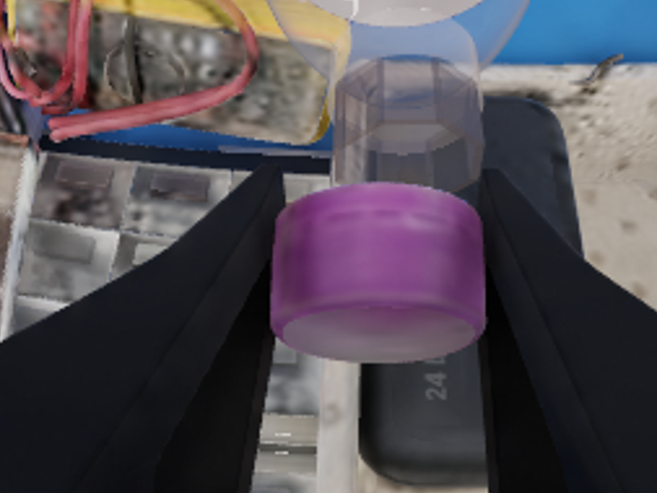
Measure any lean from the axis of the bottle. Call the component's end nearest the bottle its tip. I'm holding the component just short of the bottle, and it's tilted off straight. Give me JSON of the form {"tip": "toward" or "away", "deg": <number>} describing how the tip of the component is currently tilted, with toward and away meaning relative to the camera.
{"tip": "toward", "deg": 5.3}
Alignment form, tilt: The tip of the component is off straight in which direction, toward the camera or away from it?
The tip is off straight by 5.3° toward the camera.
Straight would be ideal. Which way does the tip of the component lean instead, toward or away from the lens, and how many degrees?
Toward the lens, 5.3°
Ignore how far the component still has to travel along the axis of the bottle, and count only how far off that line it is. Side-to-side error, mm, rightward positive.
-5 mm
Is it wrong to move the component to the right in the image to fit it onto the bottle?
No
